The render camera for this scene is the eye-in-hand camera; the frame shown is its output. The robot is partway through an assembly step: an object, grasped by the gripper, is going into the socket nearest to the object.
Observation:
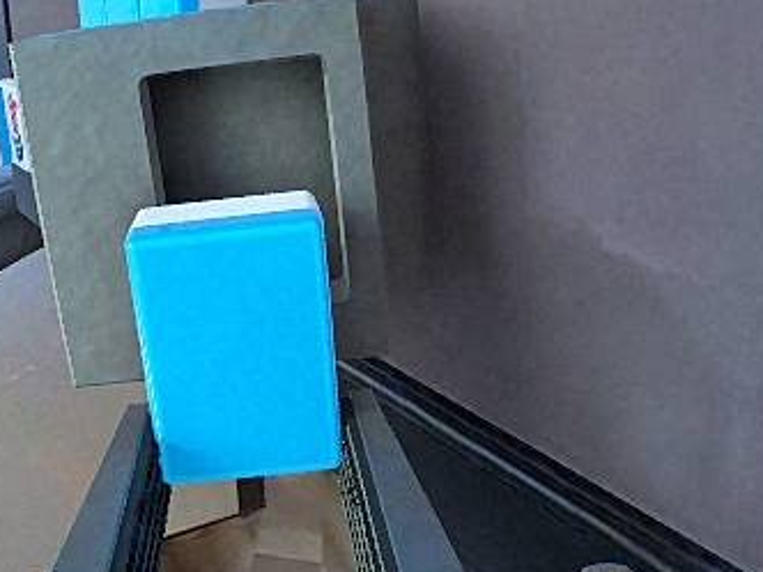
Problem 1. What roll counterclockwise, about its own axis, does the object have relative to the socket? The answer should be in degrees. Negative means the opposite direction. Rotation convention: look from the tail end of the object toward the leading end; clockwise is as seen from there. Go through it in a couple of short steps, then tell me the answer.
Across its leading end, its midline runs from [152, 326] to [324, 308]
Matched to the socket, that would run from [152, 327] to [324, 306]
So it's rolled about 1° clockwise
Answer: -1

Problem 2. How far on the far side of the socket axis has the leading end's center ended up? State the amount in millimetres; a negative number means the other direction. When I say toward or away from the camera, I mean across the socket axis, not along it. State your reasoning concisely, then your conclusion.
Leading end at [238, 317], socket at [247, 191]
Gap along the axis ≈ 2.4 mm
Pushed straight in, it lands at [238, 313]
Its miss has a component of 122.7 px away from the camera
Scale that way ≈ 4.6 px/mm
Offset = 122.7 / 4.6 = 26.7 mm
Answer: +26.7
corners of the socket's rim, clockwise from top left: [136, 76], [324, 52], [350, 301], [174, 321]
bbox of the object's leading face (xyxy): [135, 188, 333, 435]
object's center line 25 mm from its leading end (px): [238, 360]
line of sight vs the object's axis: 19°
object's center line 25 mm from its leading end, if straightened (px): [235, 364]
